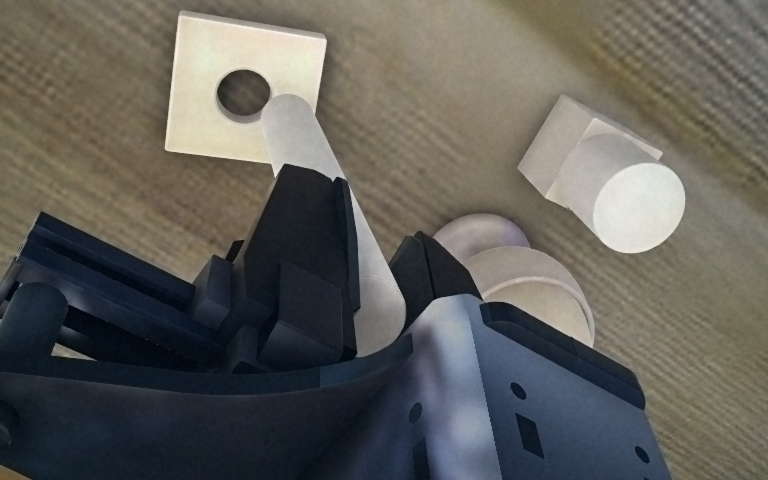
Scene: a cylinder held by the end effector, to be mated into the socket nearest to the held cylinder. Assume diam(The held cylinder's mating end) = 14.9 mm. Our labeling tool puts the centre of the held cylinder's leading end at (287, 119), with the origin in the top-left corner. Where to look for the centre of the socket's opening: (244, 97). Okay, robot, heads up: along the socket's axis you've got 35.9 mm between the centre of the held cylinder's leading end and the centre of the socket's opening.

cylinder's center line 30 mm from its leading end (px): (297, 152)
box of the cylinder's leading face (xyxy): [260, 93, 314, 145]
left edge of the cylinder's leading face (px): (260, 121)
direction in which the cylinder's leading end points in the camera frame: [-0.18, -0.39, 0.90]
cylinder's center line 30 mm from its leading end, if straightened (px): (295, 153)
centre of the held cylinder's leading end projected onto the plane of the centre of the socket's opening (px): (279, 87)
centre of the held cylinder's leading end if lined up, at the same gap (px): (247, 130)
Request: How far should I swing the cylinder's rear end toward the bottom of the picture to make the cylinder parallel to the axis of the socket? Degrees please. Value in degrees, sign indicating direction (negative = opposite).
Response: +1
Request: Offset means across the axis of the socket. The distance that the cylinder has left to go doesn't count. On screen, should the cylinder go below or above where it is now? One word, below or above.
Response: below
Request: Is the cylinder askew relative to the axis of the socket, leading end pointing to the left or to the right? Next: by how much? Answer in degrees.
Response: left, 1°
